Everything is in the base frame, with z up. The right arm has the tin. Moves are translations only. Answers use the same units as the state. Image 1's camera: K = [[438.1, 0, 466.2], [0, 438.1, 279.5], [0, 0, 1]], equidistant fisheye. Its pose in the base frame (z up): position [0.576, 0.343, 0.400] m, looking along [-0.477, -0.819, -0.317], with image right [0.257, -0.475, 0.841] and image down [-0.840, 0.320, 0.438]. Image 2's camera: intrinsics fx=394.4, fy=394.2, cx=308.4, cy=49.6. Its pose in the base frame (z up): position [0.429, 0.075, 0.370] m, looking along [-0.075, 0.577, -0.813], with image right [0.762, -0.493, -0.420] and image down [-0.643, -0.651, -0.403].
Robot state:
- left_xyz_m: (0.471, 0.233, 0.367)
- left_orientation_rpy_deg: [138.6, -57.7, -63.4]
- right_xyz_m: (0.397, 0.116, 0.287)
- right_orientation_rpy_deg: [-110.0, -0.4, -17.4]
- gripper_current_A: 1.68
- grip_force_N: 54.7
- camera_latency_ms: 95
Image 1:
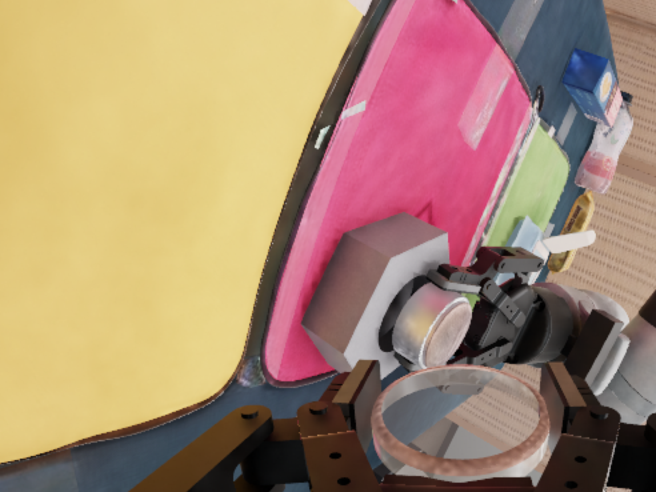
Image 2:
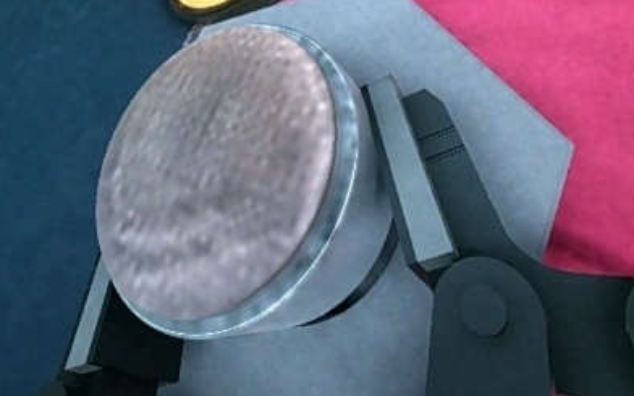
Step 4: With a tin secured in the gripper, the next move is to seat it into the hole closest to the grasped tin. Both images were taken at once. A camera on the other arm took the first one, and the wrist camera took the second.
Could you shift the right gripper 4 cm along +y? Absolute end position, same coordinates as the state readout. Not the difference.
(0.397, 0.156, 0.287)

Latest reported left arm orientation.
[138.6, -57.7, -63.4]
